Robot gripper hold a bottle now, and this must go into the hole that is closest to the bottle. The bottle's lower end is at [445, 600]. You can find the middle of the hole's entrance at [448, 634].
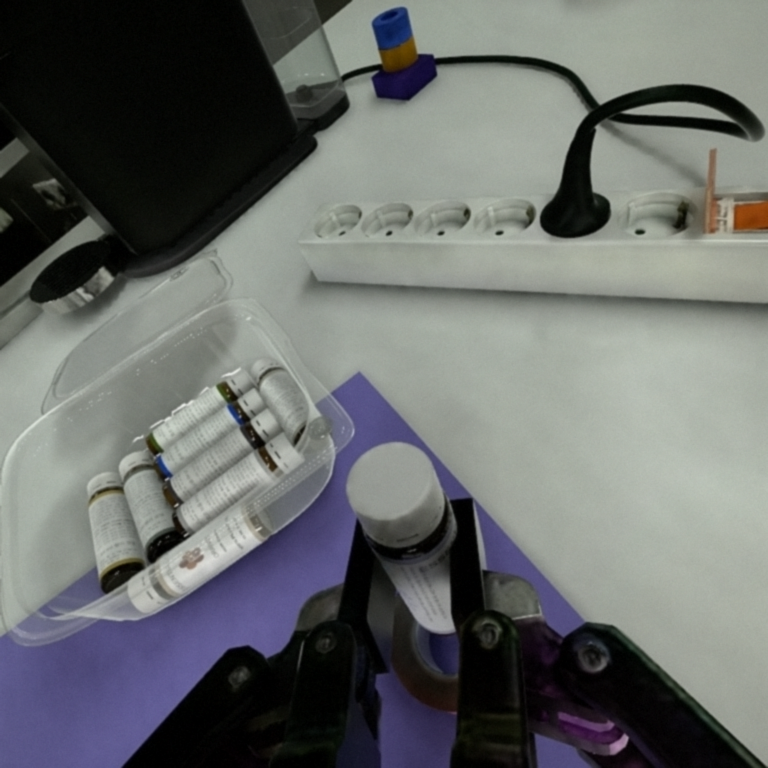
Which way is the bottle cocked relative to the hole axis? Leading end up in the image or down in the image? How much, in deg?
down, 8 deg
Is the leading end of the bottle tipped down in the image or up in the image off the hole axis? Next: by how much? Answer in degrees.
down, 8 deg
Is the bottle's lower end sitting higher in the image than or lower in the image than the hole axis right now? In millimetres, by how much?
higher, 5.1 mm
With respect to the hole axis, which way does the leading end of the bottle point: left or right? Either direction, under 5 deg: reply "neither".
neither
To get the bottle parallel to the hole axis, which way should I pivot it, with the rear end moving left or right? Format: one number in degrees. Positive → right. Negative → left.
-2
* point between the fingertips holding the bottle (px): [422, 527]
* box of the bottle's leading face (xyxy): [412, 567, 479, 637]
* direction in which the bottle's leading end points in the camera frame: [0.26, 0.68, 0.68]
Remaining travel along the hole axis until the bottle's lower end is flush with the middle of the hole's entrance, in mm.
Hard to tell when looking along the axis: probably 24 to 47 mm. A look from the side would settle it.
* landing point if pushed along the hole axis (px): [462, 619]
